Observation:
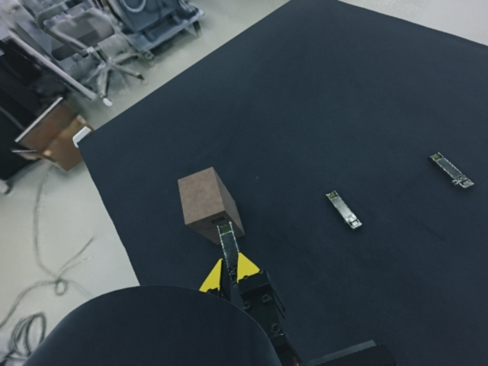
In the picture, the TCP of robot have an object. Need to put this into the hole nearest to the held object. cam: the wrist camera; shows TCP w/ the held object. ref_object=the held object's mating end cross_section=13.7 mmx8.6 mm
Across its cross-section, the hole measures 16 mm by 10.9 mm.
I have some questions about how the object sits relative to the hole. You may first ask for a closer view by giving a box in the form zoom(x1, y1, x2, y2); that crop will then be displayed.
zoom(180, 180, 280, 280)
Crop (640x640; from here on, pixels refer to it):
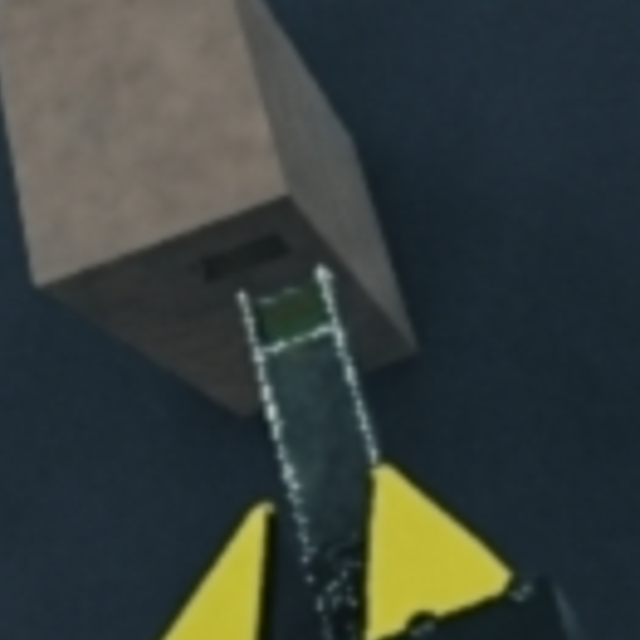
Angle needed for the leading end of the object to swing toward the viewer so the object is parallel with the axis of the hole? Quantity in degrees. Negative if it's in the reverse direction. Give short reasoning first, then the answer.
If it were straight, the object would be seen about 70° from end-on
It's seen about 67° from end-on
Its rear end leans 70 - 67 = 3° toward the viewer, so its leading end points away from the viewer
So: 3
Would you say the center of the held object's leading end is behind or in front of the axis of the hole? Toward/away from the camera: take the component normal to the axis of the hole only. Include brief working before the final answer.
Leading end at [287, 285], hole at [241, 258]
Gap along the axis ≈ 12.9 mm
Pushed straight in, it lands at [266, 211]
Its miss has a component of 38.8 px toward the viewer
Scale that way ≈ 2.37 px/mm
Offset = 38.8 / 2.37 = 16.4 mm
So: in front
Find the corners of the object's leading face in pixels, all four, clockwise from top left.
[237, 292], [321, 260], [335, 278], [253, 309]
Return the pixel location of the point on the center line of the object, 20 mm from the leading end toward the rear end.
[320, 408]
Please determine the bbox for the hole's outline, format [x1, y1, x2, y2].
[186, 232, 294, 284]
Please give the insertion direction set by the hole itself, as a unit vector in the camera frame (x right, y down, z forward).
[-0.29, -0.82, 0.49]
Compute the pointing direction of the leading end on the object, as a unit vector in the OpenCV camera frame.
[-0.29, -0.80, 0.53]
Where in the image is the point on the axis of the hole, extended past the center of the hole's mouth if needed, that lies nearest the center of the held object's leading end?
[259, 329]
